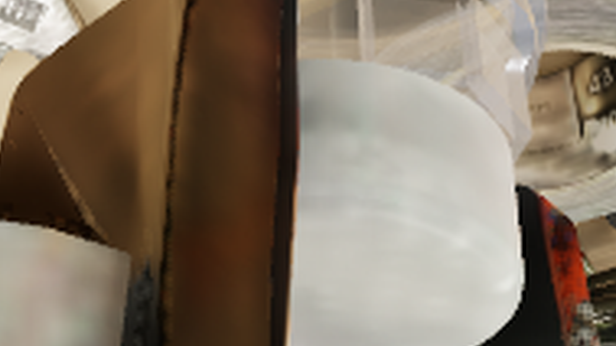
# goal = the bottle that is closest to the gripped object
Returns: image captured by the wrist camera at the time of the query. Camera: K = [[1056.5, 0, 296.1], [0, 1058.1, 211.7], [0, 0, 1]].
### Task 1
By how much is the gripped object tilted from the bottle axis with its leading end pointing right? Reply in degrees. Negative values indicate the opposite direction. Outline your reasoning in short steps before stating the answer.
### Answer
Leading end at (332, 171)
10 mm back along its center line: (323, 289)
If it were straight, that would be at (336, 289)
The difference has a component of 13.2 px left
At about 14.16 px/mm, that's 13.2 / 14.16 = 0.9 mm
Its back end leans asin(0.9 / 10) = 5° that way, so its leading end points right
Answer: 5
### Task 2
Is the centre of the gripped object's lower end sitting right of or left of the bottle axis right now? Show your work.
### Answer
Leading end at (332, 171), bottle at (385, 153)
Gap along the axis ≈ 1.8 mm
Pushed straight on, it lands at (331, 152)
Its miss has a component of 54.1 px left
Scale that way ≈ 13.09 px/mm
Offset = 54.1 / 13.09 = 4.1 mm
Answer: Left
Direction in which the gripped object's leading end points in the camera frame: [0.08, -0.85, 0.52]
